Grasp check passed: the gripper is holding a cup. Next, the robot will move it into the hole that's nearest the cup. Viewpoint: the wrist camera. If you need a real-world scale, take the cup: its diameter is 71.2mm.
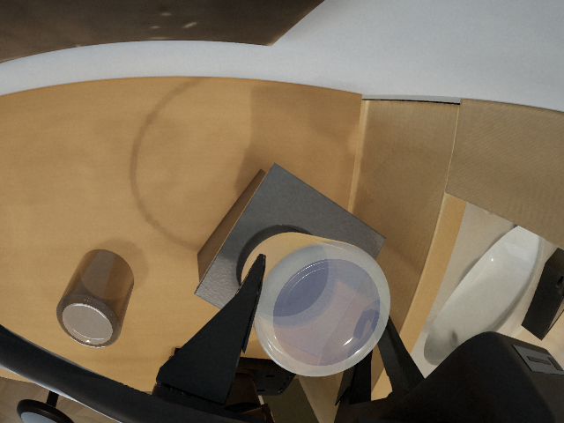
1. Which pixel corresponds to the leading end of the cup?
x=291, y=281

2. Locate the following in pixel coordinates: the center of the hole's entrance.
x=283, y=271

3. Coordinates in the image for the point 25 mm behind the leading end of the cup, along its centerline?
x=299, y=289

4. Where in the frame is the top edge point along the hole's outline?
x=283, y=224

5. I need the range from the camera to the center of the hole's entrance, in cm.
22.6 cm

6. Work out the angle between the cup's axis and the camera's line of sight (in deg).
17

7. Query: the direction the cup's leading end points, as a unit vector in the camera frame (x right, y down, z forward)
[-0.18, 0.06, 0.98]

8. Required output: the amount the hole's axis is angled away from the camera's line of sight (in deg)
15

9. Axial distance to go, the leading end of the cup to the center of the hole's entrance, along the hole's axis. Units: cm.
Unclear from nearly end-on: roughly 1.50 to 3.90 cm. A side view would settle it.

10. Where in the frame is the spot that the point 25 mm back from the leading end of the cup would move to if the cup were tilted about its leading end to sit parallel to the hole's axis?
x=300, y=289

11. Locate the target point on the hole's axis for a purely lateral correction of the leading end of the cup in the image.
x=291, y=277

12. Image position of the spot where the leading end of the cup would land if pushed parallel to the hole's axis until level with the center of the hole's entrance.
x=283, y=275

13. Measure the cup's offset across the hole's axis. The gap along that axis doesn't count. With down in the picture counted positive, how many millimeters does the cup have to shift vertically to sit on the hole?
-3.5 mm

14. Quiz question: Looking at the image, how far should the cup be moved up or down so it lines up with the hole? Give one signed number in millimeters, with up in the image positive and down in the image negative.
+3.5 mm

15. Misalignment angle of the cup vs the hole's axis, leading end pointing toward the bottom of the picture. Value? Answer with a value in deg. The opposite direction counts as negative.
0

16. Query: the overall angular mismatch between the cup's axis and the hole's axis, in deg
1
